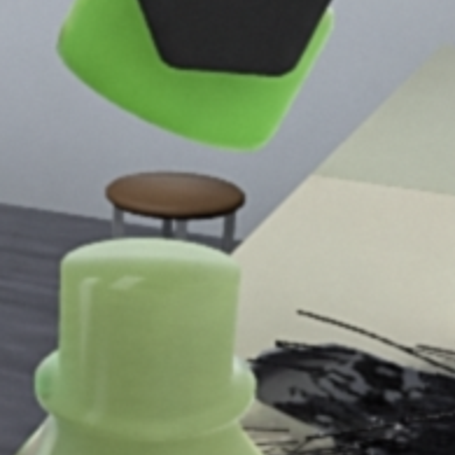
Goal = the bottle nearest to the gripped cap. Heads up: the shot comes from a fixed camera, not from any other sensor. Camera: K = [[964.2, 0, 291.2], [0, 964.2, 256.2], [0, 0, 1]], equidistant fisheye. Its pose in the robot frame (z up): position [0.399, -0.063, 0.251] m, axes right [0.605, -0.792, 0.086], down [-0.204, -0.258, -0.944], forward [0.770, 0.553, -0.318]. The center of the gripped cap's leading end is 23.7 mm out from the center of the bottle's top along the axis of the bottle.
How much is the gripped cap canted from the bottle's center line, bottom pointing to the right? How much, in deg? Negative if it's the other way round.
-22.1

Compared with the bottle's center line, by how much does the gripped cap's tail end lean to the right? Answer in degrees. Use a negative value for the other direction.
22.1

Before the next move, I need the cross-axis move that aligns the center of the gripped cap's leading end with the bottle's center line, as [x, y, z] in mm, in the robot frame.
[-0.2, 0.5, 0.0]

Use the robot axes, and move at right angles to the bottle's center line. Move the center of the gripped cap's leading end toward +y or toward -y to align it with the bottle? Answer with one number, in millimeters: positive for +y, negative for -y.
0

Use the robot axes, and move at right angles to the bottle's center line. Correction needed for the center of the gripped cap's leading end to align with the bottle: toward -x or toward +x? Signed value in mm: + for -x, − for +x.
0

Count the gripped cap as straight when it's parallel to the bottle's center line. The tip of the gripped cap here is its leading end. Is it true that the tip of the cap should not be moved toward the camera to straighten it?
No

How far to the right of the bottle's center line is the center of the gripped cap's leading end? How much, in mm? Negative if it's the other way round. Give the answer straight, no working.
0
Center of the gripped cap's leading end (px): (163, 89)
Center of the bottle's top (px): (151, 264)
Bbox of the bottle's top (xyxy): [61, 236, 240, 298]
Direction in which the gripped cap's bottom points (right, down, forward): [-0.47, 0.81, 0.36]
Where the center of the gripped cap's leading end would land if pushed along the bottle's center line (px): (154, 265)
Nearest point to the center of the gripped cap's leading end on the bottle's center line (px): (160, 89)
